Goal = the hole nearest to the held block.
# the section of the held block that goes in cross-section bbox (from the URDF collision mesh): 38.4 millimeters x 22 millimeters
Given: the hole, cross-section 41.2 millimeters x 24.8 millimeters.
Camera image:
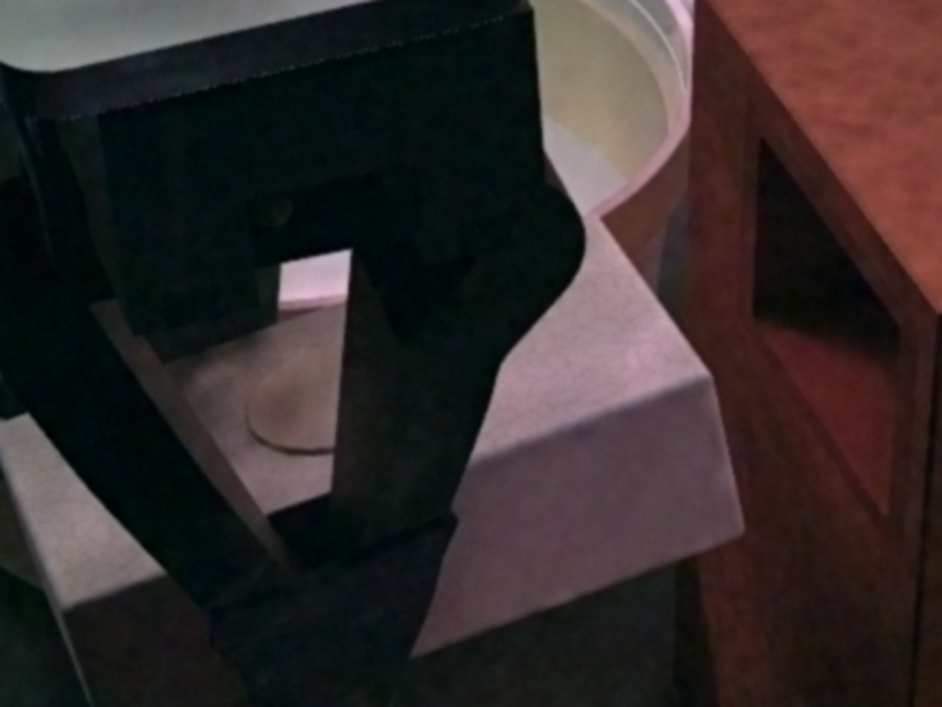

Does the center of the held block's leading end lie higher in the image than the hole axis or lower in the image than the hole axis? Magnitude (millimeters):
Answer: 2.1 mm lower
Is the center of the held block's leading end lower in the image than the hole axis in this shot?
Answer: yes
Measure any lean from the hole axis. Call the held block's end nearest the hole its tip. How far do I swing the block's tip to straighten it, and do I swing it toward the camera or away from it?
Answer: 6.2°, away from the camera
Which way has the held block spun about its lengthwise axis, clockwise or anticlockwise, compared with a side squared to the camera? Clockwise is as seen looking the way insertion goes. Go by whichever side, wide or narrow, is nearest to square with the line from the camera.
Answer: clockwise
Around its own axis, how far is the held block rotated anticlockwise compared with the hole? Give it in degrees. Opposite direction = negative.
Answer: +4.1
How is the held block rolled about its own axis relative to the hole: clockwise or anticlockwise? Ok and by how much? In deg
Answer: 4.1° anticlockwise
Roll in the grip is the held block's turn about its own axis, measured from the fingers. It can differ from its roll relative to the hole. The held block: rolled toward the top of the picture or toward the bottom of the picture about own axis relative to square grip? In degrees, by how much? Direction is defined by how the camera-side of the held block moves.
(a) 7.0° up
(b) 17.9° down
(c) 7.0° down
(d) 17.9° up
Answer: a
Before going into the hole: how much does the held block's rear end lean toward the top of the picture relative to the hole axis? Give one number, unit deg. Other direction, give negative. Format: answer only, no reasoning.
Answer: -9.3
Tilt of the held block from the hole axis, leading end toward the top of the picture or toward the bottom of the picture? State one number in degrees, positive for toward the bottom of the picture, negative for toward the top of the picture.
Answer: -9.3
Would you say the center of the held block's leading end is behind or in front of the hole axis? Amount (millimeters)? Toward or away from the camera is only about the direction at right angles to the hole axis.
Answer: 3.1 mm behind
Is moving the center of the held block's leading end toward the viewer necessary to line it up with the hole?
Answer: yes
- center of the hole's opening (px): [822, 322]
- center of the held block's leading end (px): [670, 369]
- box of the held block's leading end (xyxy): [595, 207, 749, 539]
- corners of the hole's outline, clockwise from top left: [759, 132], [900, 328], [887, 520], [751, 317]
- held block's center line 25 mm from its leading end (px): [457, 447]
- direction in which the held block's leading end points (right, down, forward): [0.93, -0.34, 0.13]
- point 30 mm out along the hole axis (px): [562, 370]
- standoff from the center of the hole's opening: 17.1 mm
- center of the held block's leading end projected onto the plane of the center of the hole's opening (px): [816, 342]
